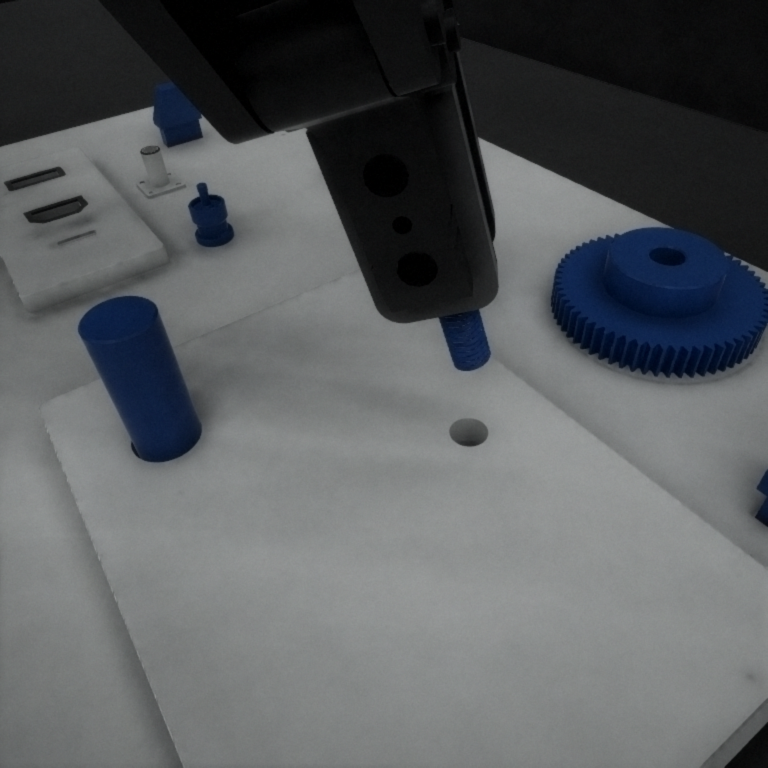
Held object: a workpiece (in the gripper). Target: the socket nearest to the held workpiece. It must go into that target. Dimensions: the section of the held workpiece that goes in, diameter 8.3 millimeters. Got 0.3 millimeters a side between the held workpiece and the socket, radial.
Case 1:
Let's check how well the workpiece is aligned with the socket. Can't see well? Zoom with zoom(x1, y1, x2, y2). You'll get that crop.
zoom(340, 250, 560, 470)
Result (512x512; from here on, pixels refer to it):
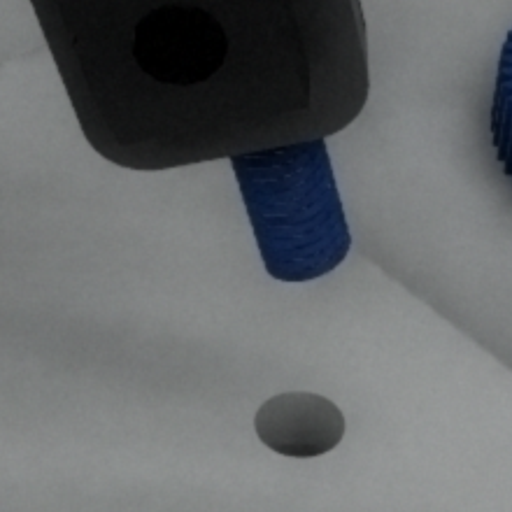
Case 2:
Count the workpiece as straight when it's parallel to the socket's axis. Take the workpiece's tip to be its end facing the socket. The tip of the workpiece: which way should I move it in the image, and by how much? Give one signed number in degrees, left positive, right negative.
15.7°
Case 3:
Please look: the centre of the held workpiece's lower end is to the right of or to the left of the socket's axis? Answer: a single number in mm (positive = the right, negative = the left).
-0.2
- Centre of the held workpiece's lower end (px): [307, 251]
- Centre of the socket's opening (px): [299, 422]
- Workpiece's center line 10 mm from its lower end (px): [280, 166]
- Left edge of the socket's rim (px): [255, 419]
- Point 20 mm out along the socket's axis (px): [307, 276]
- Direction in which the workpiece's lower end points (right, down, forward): [0.32, 0.72, 0.61]
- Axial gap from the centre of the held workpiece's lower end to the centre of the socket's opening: 23.1 mm
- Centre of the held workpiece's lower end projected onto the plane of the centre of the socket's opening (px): [297, 422]
